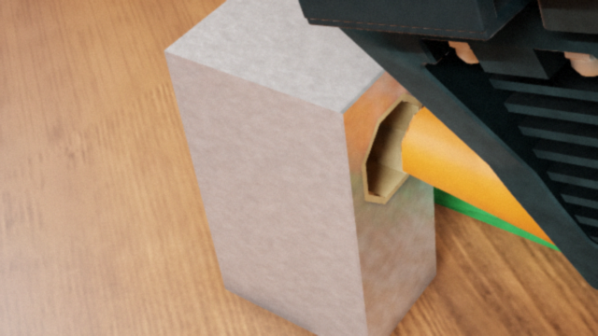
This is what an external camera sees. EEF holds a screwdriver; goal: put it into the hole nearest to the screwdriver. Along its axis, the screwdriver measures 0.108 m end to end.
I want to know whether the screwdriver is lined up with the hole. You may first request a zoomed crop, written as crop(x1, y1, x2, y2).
crop(280, 30, 510, 260)
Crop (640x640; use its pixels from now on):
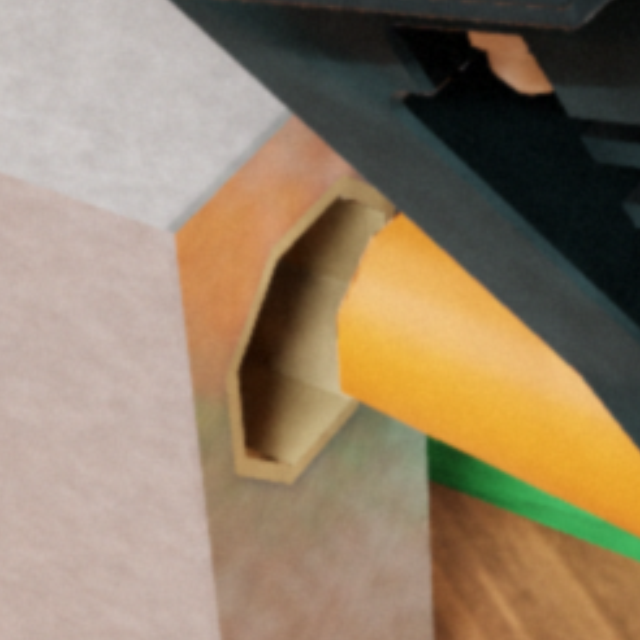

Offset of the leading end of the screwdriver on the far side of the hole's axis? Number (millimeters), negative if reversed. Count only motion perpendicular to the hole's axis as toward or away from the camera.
8

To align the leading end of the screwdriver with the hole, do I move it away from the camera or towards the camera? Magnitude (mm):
towards, 8 mm

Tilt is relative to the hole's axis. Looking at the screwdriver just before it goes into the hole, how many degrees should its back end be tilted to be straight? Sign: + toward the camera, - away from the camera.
-3°

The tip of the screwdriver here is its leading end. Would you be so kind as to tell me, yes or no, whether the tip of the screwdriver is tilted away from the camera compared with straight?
Yes

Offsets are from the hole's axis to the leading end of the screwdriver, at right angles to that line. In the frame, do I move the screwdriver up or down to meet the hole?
down

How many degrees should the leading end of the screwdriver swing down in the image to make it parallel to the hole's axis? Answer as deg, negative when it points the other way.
5

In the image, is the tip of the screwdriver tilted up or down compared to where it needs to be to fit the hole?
up

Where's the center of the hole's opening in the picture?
(316, 333)

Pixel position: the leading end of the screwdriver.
(396, 291)

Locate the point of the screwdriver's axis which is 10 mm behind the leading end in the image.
(499, 338)

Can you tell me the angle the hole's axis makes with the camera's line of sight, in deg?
65 degrees

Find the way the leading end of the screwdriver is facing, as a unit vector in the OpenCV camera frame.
[-0.75, -0.39, 0.54]

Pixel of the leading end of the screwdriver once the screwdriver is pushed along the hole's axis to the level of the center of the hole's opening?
(378, 285)

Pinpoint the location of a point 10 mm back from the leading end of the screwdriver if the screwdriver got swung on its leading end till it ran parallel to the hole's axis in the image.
(506, 330)

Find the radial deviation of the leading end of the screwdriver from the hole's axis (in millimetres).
10 mm
